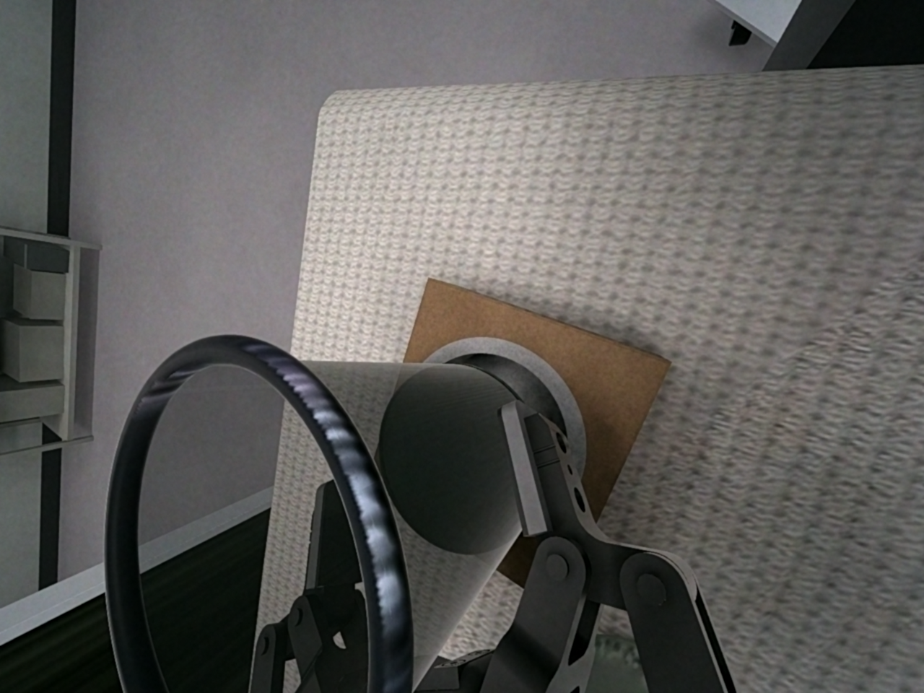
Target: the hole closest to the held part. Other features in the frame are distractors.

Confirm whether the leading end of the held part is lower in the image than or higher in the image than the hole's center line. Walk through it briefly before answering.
Leading end at [454, 453], hole at [482, 435]
Gap along the axis ≈ 24.0 mm
Pushed straight in, it lands at [475, 438]
Its miss has a component of 3.9 px down in the image
Scale that way ≈ 1.94 px/mm
Offset = 3.9 / 1.94 = 2.0 mm
Final answer: lower
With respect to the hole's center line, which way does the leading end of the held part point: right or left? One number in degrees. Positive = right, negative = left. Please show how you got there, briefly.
Leading end at [454, 453]
50 mm back along its center line: [377, 491]
If it were straight, that would be at [383, 507]
The difference has a component of 6.6 px left
At about 2.67 px/mm, that's 6.6 / 2.67 = 2.5 mm
Its back end leans asin(2.5 / 50) = 3° that way, so its leading end points right
Final answer: +3
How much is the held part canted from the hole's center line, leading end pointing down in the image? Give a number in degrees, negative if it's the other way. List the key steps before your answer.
Leading end at [454, 453]
50 mm back along its center line: [377, 491]
If it were straight, that would be at [383, 507]
The difference has a component of 14.6 px up in the image
At about 3.13 px/mm, that's 14.6 / 3.13 = 4.7 mm
Its back end leans asin(4.7 / 50) = 5° that way, so its leading end points down in the image
Final answer: +5
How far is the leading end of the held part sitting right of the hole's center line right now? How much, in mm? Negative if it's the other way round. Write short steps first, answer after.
Leading end at [454, 453], hole at [482, 435]
Gap along the axis ≈ 24.0 mm
Pushed straight in, it lands at [475, 438]
Its miss has a component of 6.9 px left
Scale that way ≈ 1.84 px/mm
Offset = 6.9 / 1.84 = 3.8 mm
Final answer: -3.8
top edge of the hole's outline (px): [482, 352]
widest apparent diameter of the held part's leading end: 190 px
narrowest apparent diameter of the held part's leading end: 157 px
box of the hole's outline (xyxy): [412, 353, 567, 517]
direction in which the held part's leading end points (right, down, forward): [0.46, 0.05, 0.89]
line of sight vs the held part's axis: 32°
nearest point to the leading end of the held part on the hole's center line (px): [462, 450]
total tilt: 6°
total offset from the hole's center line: 4.3 mm
